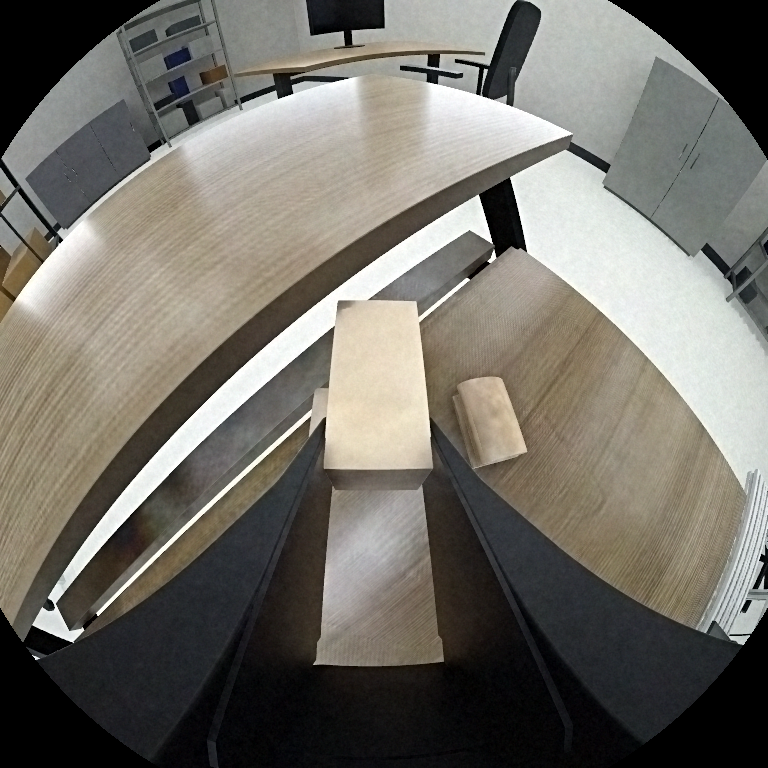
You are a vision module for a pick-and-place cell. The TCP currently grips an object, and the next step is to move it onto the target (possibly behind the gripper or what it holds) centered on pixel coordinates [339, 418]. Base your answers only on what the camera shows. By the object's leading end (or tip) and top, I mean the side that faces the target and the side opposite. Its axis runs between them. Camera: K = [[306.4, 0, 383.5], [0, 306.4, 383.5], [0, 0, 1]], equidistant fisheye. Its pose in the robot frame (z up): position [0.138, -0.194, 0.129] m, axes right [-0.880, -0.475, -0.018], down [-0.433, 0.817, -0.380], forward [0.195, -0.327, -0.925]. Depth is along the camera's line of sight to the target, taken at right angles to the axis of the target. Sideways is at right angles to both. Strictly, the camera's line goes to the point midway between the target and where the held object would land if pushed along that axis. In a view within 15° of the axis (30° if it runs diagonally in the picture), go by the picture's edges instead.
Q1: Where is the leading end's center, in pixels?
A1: (376, 411)
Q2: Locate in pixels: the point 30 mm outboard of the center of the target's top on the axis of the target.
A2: (327, 396)
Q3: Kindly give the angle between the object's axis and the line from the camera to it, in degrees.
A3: 26.0°
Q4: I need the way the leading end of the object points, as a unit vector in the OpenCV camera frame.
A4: [-0.04, 0.52, 0.86]
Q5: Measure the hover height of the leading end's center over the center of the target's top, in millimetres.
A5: 22.3 mm
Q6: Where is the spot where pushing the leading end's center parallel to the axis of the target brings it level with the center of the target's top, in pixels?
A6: (378, 426)
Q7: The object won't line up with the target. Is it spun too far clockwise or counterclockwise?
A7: It's spun 3.2° too far counterclockwise.
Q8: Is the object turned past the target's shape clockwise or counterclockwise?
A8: counterclockwise
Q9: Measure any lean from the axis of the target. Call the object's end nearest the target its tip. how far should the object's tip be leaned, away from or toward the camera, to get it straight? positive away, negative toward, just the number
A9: +7.0°
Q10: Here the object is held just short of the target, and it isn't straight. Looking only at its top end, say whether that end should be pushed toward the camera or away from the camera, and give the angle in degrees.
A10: Toward the camera, 7.0°
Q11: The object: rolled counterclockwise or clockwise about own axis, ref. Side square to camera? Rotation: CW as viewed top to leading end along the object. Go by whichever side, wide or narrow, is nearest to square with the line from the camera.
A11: Counterclockwise
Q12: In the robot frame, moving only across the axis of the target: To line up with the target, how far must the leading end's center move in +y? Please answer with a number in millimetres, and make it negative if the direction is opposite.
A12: 5.4
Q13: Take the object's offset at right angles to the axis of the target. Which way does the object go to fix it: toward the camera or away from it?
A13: Away from the camera, 9.5 mm.
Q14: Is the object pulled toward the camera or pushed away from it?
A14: pulled
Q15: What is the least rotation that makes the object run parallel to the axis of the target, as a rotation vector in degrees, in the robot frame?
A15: [-9, -1, 0]
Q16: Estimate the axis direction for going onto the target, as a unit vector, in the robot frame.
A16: [0.00, 0.00, -1.00]
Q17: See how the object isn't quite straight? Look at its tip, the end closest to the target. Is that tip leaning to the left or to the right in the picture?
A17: Left
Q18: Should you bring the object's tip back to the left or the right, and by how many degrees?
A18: The right, 6.2°
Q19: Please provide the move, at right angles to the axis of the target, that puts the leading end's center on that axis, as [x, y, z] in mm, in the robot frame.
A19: [17.2, 5.4, 0.0]
